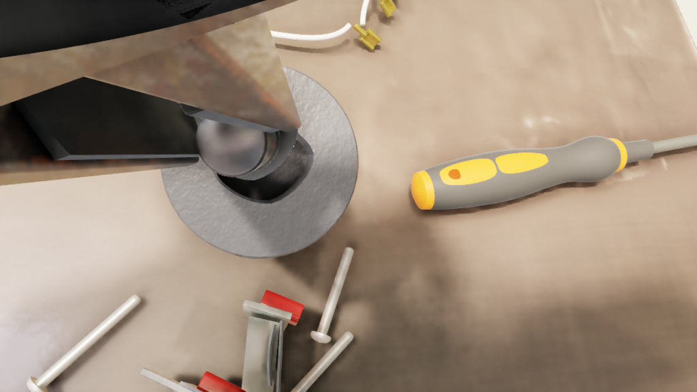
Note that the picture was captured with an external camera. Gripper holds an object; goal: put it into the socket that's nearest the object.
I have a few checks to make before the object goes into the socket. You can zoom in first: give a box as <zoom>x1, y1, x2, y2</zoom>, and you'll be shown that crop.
<zoom>140, 0, 370, 230</zoom>
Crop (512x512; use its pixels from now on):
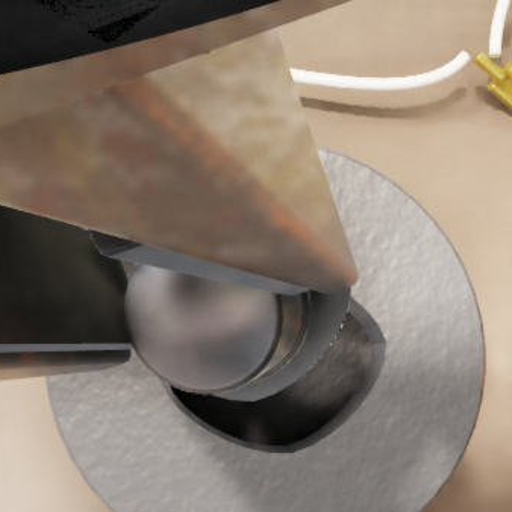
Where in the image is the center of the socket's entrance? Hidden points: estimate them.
(275, 359)
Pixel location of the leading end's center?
(238, 305)
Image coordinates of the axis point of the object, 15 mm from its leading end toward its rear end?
(198, 316)
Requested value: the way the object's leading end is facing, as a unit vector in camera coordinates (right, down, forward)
[0.04, -0.19, 0.98]
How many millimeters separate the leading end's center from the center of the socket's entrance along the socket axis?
Unclear from nearly end-on: about 1 to 14 mm. A look from the side would settle it.
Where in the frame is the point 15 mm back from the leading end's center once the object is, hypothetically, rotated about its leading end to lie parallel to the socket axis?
(239, 294)
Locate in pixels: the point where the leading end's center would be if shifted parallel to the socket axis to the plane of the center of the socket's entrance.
(237, 309)
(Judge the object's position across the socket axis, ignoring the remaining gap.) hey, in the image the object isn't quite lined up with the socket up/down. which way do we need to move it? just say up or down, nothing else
down
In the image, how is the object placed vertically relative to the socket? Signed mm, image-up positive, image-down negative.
+5.8 mm
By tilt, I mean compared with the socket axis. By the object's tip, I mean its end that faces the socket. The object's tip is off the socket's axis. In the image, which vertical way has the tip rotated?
Up
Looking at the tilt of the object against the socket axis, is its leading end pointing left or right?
right
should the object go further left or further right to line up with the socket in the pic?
further right
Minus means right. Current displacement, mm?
4.2 mm
